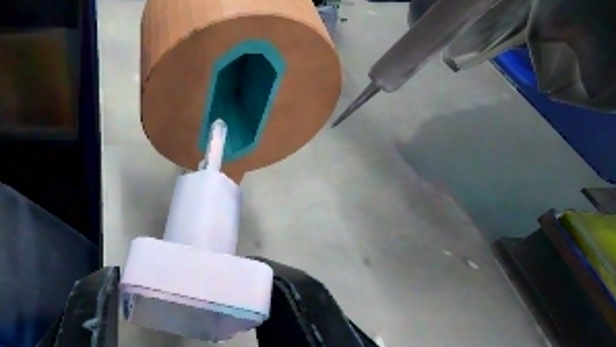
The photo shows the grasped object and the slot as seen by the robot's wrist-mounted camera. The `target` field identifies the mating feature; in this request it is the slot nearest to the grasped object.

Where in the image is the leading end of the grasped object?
(212, 142)
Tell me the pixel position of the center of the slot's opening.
(237, 110)
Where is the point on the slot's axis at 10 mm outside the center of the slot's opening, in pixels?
(242, 133)
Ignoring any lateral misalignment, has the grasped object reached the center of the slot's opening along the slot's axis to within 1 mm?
No
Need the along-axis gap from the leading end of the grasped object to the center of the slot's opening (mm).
15.1
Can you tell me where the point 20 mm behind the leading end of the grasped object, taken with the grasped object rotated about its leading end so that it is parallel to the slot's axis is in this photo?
(220, 201)
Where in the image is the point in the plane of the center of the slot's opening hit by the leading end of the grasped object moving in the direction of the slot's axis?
(207, 106)
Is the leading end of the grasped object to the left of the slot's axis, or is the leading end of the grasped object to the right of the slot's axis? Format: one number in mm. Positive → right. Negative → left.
-8.2
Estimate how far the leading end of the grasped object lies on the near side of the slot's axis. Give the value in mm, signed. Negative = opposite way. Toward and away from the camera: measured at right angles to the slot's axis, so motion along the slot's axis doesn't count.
3.9
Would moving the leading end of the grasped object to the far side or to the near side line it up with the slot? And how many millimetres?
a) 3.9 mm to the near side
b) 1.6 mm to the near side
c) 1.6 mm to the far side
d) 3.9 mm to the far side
d
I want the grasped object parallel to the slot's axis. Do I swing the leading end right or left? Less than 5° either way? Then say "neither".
Left
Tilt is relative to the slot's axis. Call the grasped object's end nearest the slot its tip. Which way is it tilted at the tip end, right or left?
right
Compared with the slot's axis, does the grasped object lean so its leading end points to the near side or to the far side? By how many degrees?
9° to the near side
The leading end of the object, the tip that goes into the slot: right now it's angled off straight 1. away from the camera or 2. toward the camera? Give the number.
2
